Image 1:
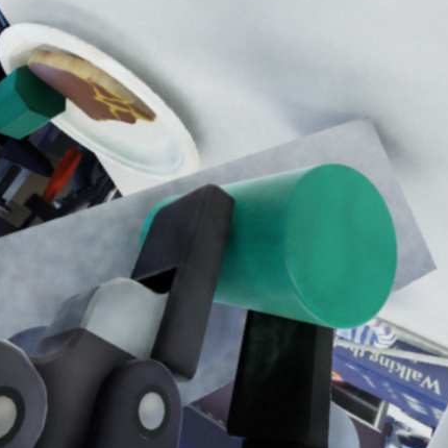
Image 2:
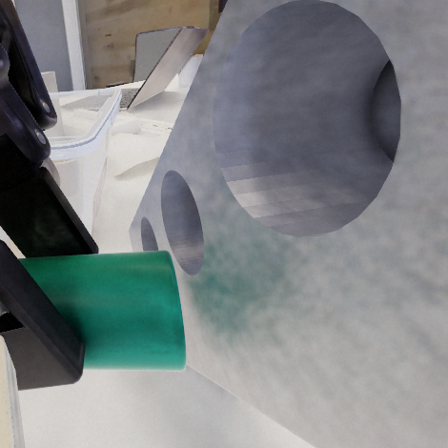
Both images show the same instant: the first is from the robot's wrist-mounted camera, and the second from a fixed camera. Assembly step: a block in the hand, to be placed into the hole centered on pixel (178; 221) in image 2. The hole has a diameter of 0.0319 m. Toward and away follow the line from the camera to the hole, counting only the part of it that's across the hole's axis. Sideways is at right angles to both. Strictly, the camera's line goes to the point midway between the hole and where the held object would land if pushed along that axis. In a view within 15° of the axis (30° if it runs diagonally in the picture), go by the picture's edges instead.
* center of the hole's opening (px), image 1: [193, 315]
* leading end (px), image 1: [183, 243]
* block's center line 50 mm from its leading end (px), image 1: [304, 244]
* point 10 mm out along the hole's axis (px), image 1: [204, 319]
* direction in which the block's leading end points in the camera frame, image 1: [-0.48, 0.16, 0.86]
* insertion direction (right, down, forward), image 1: [-0.27, 0.23, 0.93]
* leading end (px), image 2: [176, 305]
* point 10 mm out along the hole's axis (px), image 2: [146, 226]
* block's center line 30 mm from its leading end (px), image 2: [71, 307]
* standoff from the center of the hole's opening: 6.5 mm
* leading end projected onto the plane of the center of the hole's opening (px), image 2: [198, 301]
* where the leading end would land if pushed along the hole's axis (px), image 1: [177, 244]

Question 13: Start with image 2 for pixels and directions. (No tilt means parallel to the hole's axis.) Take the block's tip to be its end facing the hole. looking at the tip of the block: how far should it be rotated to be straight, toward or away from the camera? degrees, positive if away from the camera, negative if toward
+11°

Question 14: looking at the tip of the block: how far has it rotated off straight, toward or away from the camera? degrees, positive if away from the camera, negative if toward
-11°

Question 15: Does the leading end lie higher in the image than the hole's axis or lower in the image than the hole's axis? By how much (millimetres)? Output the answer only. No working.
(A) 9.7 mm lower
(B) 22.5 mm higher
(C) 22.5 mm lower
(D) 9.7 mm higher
C

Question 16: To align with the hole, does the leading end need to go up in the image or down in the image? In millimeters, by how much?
up, 22.5 mm

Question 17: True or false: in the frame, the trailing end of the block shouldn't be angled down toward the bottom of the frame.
False

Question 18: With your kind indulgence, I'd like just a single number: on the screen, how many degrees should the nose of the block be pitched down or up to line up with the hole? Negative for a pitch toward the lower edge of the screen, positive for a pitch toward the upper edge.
+6°
